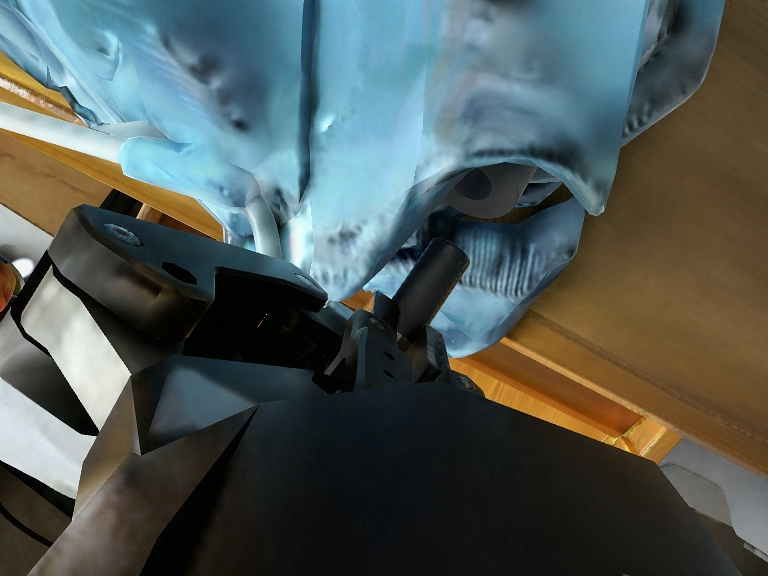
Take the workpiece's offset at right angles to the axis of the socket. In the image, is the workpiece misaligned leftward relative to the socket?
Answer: No

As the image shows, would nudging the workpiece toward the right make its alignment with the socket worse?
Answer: Yes

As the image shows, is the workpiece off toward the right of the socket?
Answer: Yes

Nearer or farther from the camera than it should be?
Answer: nearer

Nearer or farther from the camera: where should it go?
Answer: farther

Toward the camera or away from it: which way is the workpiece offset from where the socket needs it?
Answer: Toward

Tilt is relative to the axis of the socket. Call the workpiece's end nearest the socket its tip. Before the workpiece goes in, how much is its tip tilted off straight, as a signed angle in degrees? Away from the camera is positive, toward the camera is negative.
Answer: -15°

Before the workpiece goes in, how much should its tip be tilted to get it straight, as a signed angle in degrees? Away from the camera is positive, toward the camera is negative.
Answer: +15°

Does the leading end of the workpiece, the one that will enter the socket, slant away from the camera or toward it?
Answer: toward

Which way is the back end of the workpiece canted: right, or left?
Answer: It's canted left.

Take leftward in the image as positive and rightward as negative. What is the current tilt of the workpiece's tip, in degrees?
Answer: -2°
